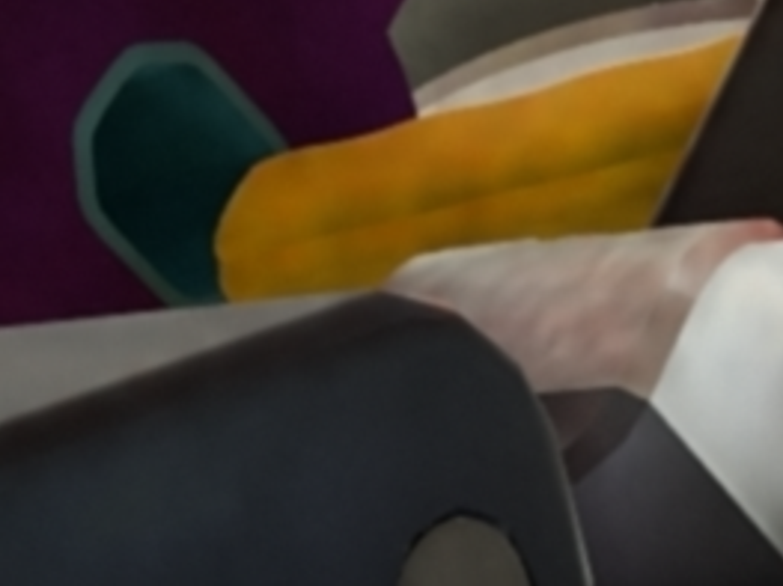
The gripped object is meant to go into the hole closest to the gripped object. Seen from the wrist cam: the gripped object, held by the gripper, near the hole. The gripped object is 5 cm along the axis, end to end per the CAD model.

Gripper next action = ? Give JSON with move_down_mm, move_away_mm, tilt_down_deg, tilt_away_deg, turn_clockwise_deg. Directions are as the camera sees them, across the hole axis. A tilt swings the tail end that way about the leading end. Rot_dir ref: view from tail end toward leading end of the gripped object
{"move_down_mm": -6.4, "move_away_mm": 0.1, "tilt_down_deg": 1, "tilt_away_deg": -5, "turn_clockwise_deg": 0}
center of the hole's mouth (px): (189, 179)
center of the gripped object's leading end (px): (278, 276)
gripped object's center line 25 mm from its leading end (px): (633, 192)
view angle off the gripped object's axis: 46°
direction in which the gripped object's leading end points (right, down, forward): [-0.76, 0.27, 0.59]
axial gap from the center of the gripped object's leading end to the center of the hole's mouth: 6 mm
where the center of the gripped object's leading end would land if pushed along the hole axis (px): (210, 289)
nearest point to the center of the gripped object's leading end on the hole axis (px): (256, 163)
